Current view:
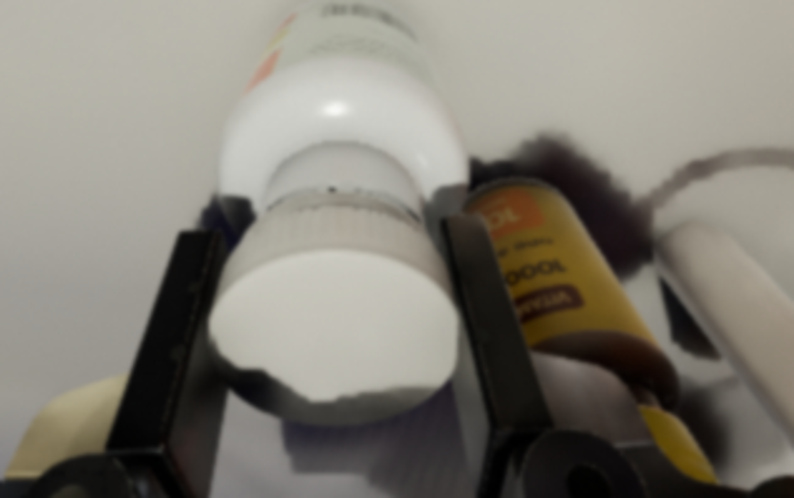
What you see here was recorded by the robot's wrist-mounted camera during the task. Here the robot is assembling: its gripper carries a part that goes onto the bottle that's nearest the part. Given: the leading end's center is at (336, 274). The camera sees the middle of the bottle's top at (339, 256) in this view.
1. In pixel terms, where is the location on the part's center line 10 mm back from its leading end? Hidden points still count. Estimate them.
(335, 317)

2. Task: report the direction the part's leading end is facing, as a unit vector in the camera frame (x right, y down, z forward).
[-0.02, -0.52, 0.85]

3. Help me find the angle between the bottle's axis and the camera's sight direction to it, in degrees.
40

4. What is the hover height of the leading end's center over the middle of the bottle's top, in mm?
1

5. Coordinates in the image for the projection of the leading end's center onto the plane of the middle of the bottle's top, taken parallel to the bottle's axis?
(336, 269)

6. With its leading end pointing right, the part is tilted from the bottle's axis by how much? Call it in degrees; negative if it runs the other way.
-1

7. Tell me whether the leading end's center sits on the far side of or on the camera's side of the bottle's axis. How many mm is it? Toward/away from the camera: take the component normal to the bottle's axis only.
3 mm to the far side
